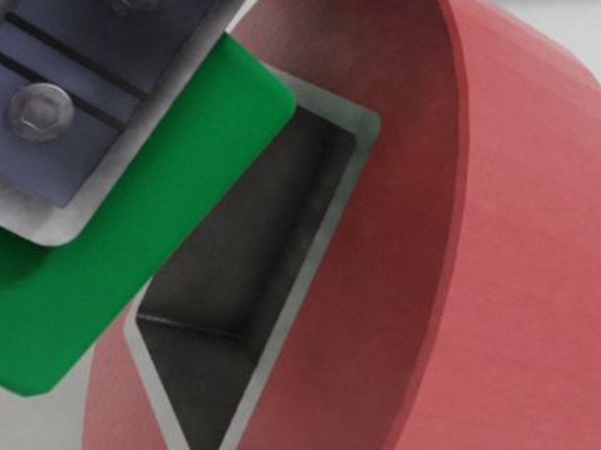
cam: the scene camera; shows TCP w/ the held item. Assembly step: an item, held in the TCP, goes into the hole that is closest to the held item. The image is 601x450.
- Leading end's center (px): (154, 196)
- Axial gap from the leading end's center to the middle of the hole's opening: 13.8 mm
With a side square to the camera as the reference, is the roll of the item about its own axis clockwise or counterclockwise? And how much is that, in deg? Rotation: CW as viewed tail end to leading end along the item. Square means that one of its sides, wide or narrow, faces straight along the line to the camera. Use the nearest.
9° clockwise
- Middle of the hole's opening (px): (227, 242)
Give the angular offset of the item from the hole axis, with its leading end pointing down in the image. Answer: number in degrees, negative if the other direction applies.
18
